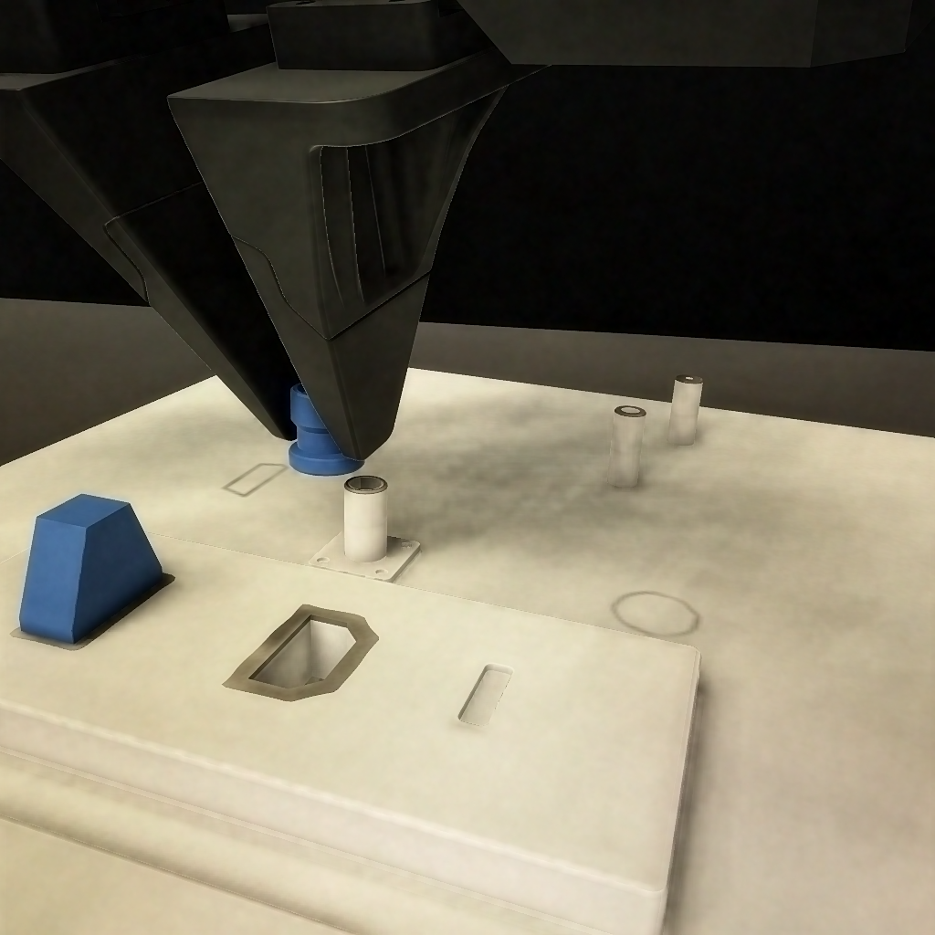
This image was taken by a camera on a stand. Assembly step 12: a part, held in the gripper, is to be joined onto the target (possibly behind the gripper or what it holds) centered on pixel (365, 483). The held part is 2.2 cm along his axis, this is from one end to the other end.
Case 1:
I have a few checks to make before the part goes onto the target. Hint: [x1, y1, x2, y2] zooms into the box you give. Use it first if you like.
[210, 320, 440, 550]
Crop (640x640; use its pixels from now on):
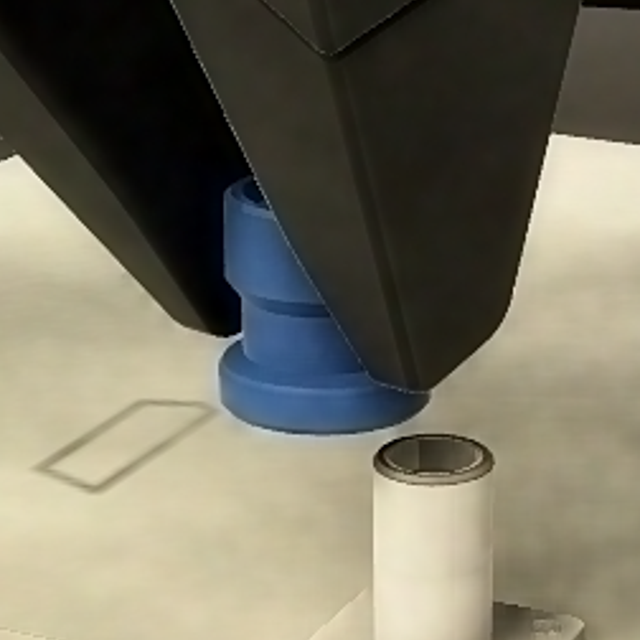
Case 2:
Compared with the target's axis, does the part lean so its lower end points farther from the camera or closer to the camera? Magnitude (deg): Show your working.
Lower end at [326, 401]
10 mm back along its center line: [324, 262]
If it were straight, that would be at [324, 264]
The difference has a component of 1.3 px farther from the camera
At about 4.62 px/mm, that's 1.3 / 4.62 = 0.3 mm
Its back end leans asin(0.3 / 10) = 2° that way, so its lower end points closer to the camera
=> closer, 2°
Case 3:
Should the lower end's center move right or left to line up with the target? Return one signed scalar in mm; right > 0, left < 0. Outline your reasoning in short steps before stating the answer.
Lower end at [326, 401], target at [433, 454]
Gap along the axis ≈ 3.1 mm
Pushed straight on, it lands at [326, 442]
Its miss has a component of 106.9 px left
Scale that way ≈ 14.48 px/mm
Offset = 106.9 / 14.48 = 7.4 mm
=> +7.4
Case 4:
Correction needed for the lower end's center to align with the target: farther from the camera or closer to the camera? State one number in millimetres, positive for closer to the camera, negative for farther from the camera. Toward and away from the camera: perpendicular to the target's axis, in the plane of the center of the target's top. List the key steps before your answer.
Lower end at [326, 401], target at [433, 454]
Gap along the axis ≈ 3.1 mm
Pushed straight on, it lands at [326, 442]
Its miss has a component of 12.8 px farther from the camera
Scale that way ≈ 5.51 px/mm
Offset = 12.8 / 5.51 = 2.3 mm
=> +2.3
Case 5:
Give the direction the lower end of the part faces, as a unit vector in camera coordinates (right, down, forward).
[-0.05, 0.94, 0.34]
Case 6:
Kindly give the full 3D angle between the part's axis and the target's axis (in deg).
2°
